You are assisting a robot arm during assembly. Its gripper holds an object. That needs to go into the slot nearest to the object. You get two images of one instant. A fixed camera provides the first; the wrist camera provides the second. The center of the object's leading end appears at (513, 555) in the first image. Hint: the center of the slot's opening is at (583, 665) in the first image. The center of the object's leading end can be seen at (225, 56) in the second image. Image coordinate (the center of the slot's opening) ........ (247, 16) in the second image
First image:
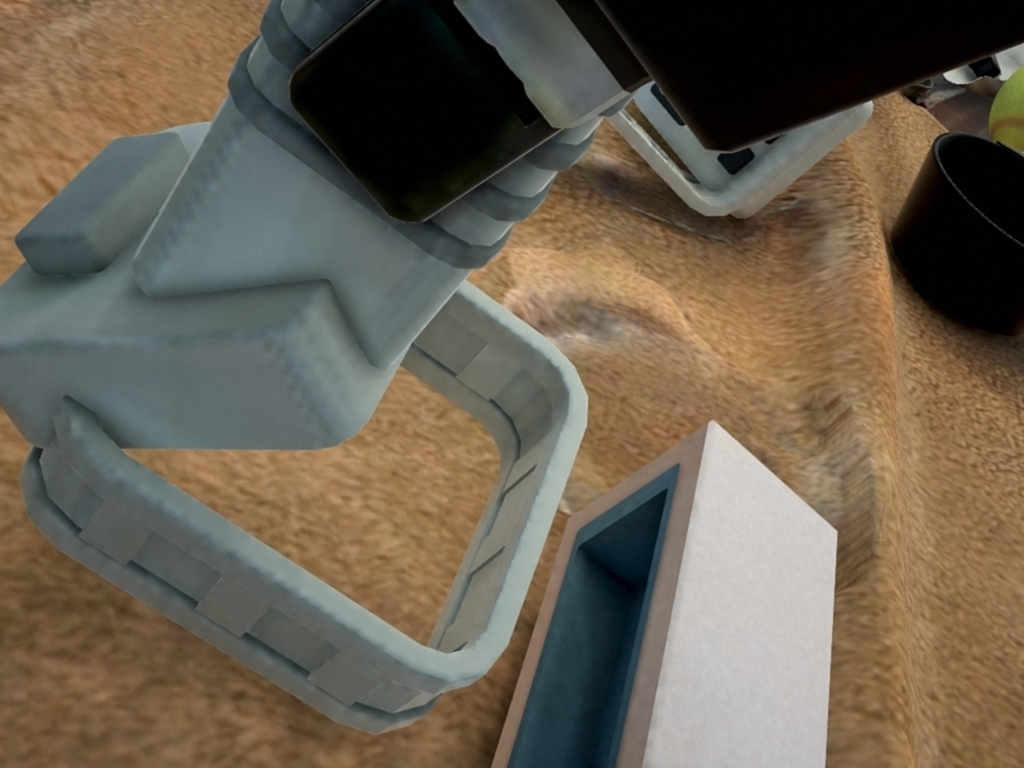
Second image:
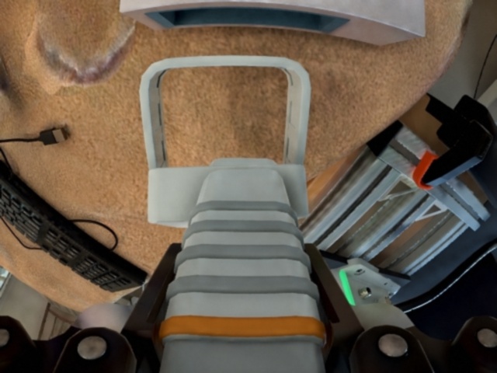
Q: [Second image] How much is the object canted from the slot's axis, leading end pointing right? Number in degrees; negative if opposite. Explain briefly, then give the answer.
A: Leading end at (225, 56)
50 mm back along its center line: (225, 155)
If it were straight, that would be at (223, 158)
The difference has a component of 2.4 px right
At about 1.97 px/mm, that's 2.4 / 1.97 = 1.2 mm
Its rear end leans asin(1.2 / 50) = 1° that way, so its leading end points left
Answer: -1
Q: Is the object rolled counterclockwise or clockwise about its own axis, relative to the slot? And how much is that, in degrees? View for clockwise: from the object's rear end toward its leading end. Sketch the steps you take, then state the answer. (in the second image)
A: Across its leading end, its midline runs from (160, 59) to (289, 58)
Matched to the slot, that would run from (162, 59) to (291, 58)
So it's rolled about 6° clockwise
Answer: clockwise, 6°
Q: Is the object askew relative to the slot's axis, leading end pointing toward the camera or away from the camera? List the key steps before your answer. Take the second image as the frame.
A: If it were straight, the object would be seen about 83° from end-on
It's seen about 88° from end-on
Its rear end leans 88 - 83 = 5° away from the camera, so its leading end points toward the camera
Answer: toward
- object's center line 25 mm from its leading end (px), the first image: (395, 476)
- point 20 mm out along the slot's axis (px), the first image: (498, 596)
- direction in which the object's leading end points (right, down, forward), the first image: [0.80, 0.57, 0.20]
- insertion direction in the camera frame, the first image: [0.74, 0.63, 0.24]
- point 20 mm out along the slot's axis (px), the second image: (245, 56)
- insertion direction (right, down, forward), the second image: [0.04, -0.92, -0.39]
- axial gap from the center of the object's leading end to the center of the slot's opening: 20.3 mm
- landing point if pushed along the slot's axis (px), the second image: (226, 15)
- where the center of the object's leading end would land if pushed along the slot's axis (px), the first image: (597, 623)
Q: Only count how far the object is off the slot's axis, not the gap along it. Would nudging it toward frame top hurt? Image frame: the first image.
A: Yes
